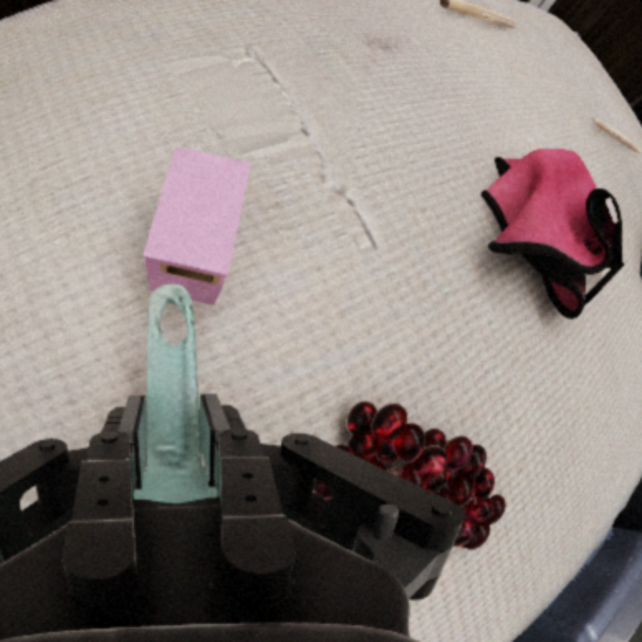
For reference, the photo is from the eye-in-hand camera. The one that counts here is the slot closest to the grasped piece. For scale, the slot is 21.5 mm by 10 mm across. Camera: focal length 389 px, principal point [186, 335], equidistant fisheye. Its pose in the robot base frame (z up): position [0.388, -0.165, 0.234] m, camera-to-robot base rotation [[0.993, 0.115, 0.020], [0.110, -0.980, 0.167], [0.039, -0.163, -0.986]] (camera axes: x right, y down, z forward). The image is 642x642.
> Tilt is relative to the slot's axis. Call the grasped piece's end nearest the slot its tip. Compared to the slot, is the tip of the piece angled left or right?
Left.

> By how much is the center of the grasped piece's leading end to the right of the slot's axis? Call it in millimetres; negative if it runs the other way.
-7

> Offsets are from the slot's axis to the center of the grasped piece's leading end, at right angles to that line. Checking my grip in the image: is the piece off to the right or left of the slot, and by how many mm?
Left, 7 mm

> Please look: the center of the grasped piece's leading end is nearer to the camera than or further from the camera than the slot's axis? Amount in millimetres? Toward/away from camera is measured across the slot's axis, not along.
Hard to tell from this view: somewhere between 12 mm nearer and 1 mm nearer. I'd look again from closer, or from another side.

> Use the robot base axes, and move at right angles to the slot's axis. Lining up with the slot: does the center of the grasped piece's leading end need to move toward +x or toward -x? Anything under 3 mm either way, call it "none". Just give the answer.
+x

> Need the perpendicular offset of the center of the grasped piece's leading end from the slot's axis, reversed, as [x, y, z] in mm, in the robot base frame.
[6.6, -0.8, -3.4]

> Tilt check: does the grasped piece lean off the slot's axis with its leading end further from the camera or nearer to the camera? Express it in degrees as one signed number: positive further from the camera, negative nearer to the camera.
0

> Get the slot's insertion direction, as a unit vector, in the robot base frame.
[0.11, 0.99, 0.00]

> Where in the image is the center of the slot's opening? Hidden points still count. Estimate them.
[189, 274]

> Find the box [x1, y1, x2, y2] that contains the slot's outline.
[166, 265, 214, 282]

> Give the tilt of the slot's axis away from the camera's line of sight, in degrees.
71

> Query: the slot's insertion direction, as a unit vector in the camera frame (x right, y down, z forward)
[0.22, -0.96, 0.17]

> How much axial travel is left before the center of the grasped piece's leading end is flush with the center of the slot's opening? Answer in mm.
8 mm

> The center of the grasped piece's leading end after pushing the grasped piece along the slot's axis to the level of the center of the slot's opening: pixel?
[175, 268]
